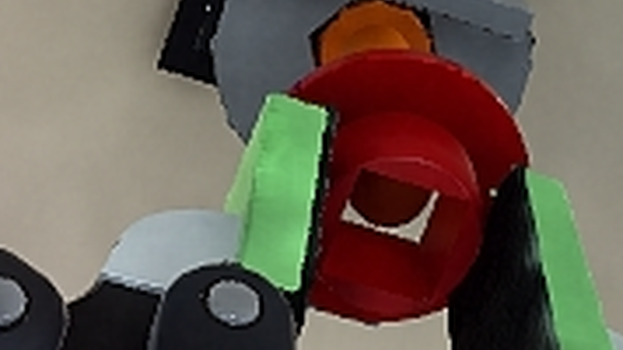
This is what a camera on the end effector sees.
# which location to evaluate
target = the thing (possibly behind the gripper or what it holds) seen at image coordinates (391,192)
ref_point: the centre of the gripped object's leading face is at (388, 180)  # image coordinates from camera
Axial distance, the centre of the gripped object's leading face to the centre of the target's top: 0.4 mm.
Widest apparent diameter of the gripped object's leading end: 280 px
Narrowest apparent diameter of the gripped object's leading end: 257 px
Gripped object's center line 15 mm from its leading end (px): (395, 233)
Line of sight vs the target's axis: 27°
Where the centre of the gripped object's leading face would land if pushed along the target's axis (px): (388, 179)

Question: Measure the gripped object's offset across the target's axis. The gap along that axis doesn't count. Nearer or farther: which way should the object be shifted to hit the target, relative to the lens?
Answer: Farther

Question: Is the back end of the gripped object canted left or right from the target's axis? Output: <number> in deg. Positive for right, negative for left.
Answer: 0
